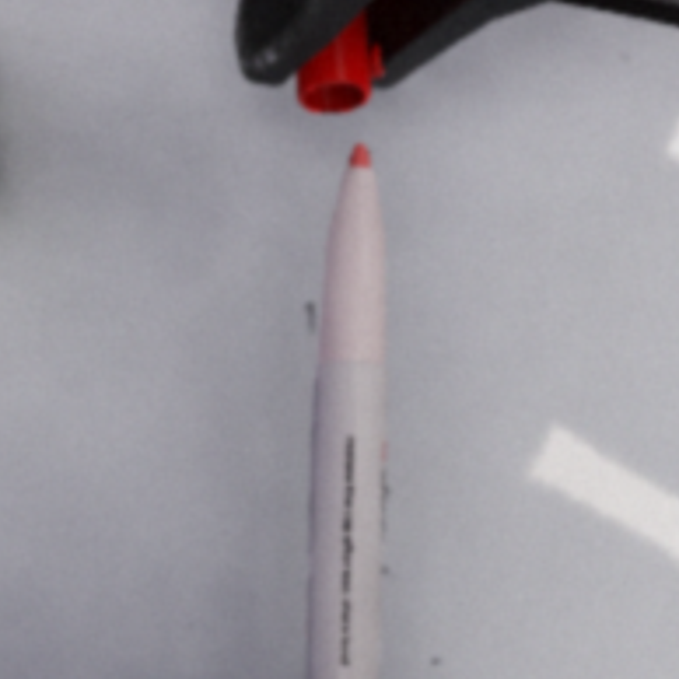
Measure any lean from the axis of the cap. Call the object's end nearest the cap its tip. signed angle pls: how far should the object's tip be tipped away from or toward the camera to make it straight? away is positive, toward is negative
+4°
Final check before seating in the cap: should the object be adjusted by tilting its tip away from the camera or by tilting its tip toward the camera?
It should be adjusted by tilting its tip 4° away from the camera.
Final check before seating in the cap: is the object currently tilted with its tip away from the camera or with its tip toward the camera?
It is tilted with its tip 4° toward the camera.
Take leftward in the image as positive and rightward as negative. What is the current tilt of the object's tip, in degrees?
-6°
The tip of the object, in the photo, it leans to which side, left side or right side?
right
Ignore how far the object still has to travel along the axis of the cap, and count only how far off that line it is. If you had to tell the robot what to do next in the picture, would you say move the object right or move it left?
I'd say move it left.
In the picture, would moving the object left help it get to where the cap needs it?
Yes
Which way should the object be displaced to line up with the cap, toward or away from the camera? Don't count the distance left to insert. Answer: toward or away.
away
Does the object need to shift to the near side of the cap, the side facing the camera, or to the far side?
far
